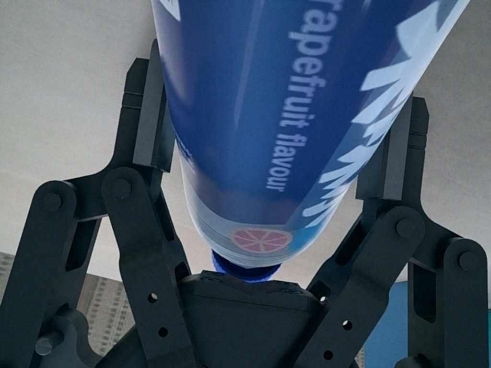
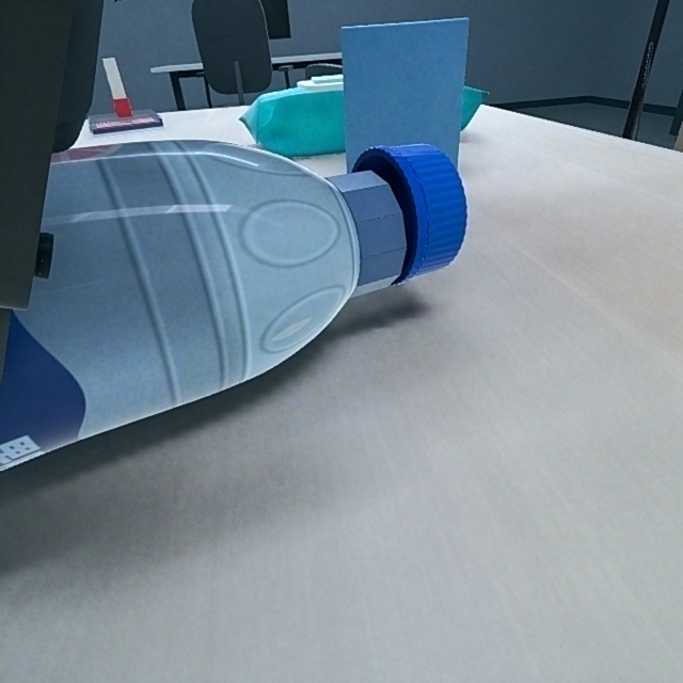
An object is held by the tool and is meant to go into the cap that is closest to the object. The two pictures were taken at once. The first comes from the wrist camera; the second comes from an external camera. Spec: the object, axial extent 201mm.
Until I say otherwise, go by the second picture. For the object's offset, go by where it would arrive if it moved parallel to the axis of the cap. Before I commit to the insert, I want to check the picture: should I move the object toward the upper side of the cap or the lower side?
Move it toward the upper side in the picture.

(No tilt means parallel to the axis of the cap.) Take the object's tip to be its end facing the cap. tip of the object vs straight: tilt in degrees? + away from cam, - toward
+3.4°

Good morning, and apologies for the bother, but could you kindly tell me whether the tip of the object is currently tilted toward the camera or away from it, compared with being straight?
Away

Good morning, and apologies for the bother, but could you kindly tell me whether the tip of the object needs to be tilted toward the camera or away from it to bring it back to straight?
Toward

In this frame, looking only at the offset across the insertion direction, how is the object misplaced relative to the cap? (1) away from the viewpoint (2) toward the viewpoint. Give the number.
1

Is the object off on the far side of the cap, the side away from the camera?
Yes
